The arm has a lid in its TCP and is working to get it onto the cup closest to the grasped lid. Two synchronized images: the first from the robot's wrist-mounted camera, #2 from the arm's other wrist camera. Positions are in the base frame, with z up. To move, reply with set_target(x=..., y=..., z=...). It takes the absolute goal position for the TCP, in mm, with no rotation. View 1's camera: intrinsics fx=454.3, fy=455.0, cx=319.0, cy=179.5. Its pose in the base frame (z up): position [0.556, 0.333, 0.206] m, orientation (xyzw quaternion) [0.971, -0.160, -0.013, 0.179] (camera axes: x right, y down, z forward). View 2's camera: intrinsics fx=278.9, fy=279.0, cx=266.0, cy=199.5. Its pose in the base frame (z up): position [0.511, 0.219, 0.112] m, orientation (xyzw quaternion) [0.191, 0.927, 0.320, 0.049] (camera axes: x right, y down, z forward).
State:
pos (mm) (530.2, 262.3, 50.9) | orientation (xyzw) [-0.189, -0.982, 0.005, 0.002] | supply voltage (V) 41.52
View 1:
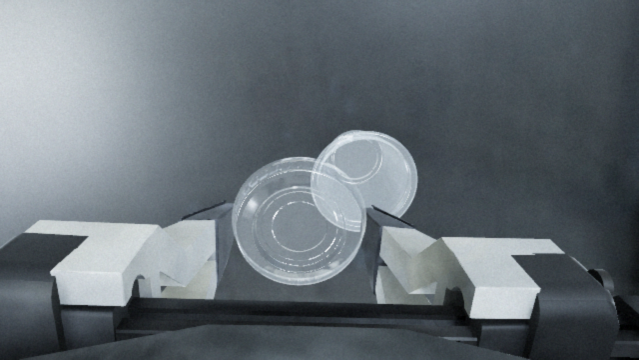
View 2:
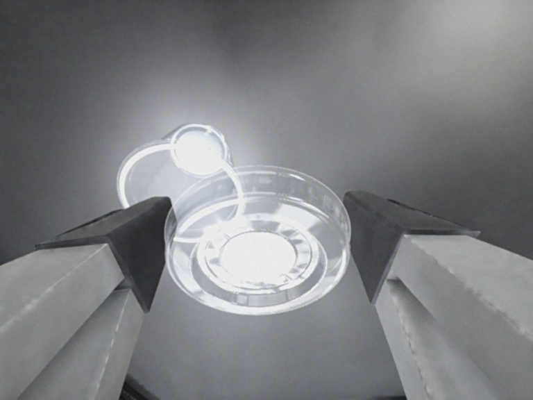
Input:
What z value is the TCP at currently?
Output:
50.9

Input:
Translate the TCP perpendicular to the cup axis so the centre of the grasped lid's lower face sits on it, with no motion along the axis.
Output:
set_target(x=555.9, y=257.1, z=50.9)
